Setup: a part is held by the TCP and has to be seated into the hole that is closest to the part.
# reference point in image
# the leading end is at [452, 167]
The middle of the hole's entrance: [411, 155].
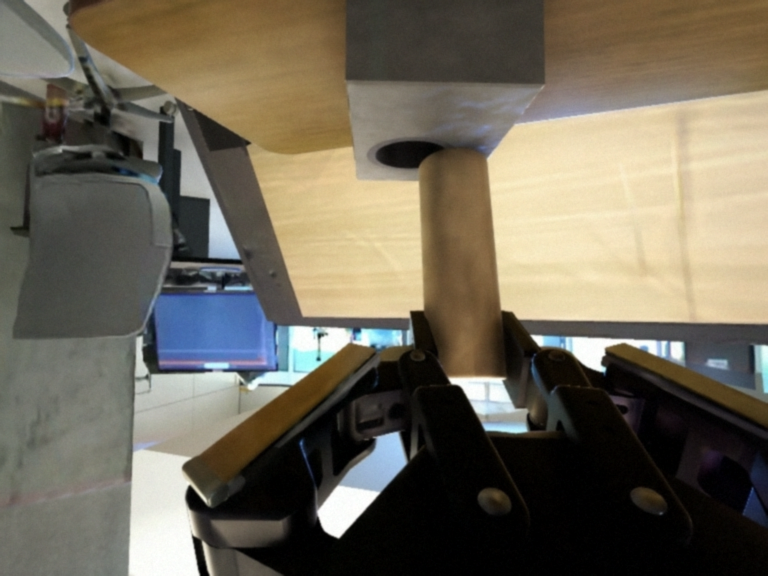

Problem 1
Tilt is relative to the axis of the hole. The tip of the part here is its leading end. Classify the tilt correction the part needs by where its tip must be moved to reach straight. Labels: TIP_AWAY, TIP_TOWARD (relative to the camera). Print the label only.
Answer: TIP_TOWARD
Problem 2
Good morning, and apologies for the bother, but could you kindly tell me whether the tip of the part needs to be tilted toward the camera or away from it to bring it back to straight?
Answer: Toward
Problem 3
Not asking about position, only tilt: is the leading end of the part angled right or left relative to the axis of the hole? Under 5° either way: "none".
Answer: none
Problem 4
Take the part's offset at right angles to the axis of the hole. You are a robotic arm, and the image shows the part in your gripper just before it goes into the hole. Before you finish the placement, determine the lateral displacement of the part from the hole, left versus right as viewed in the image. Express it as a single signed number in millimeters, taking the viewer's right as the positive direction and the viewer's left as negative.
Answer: +17.3 mm
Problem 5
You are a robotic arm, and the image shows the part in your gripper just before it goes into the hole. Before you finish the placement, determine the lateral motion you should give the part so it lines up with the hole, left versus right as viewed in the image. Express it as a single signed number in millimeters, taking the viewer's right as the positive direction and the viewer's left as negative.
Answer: -17.3 mm
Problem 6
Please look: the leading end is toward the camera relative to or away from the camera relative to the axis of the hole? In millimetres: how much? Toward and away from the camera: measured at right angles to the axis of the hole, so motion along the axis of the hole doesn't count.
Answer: 6.3 mm away
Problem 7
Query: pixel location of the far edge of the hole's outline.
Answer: [413, 168]
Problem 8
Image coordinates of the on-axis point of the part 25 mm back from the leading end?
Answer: [455, 220]
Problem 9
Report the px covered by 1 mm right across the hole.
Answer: 2.4
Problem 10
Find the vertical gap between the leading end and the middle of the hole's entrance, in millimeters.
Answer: 3.3
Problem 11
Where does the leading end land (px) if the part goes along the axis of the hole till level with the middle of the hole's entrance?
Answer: [452, 159]
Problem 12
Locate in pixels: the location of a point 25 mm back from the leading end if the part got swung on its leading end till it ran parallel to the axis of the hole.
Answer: [452, 224]
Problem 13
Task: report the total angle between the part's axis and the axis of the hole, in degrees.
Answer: 13
